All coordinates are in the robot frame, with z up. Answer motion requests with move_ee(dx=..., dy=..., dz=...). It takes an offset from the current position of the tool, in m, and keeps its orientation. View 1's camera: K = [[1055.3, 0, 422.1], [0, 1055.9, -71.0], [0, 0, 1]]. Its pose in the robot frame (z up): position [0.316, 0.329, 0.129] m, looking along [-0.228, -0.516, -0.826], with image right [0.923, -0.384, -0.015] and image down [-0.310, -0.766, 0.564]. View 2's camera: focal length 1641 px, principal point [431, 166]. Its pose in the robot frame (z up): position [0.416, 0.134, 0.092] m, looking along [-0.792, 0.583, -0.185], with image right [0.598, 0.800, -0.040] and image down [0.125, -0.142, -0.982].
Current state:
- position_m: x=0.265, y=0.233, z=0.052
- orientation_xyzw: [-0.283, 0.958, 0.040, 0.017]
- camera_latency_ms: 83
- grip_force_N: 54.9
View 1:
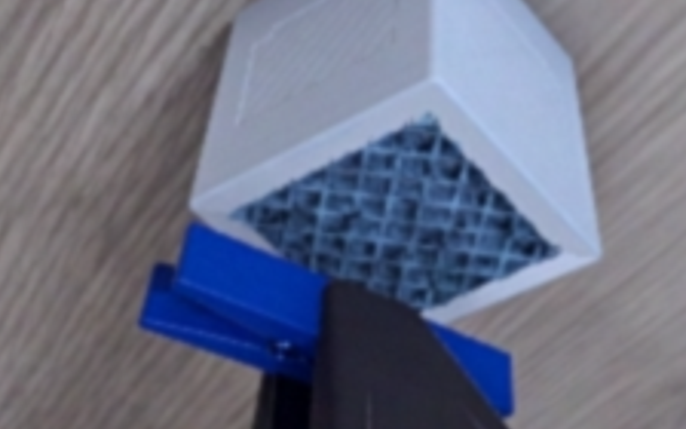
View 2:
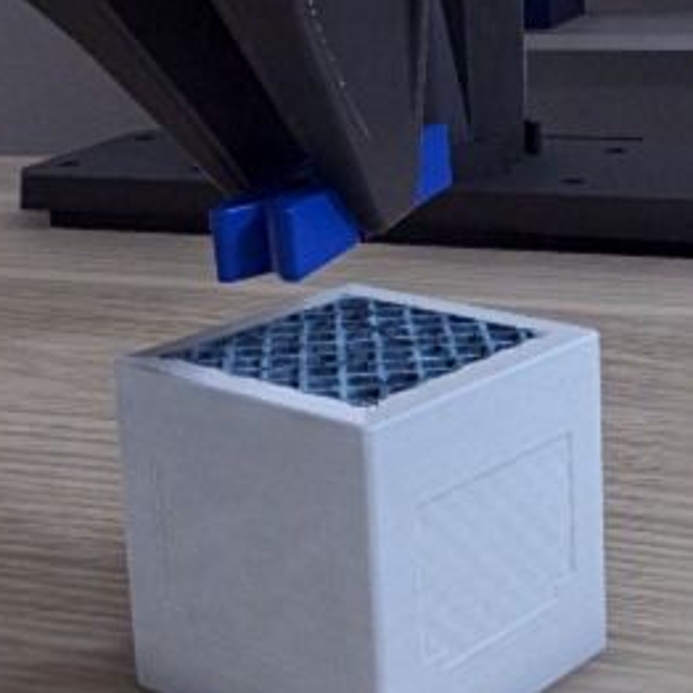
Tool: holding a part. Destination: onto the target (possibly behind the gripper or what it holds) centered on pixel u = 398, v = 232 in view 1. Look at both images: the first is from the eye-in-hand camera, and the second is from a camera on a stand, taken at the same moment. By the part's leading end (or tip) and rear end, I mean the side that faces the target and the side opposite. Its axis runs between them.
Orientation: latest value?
[-0.283, 0.958, 0.040, 0.017]
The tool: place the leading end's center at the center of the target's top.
move_ee(dx=0.006, dy=-0.003, dz=-0.012)
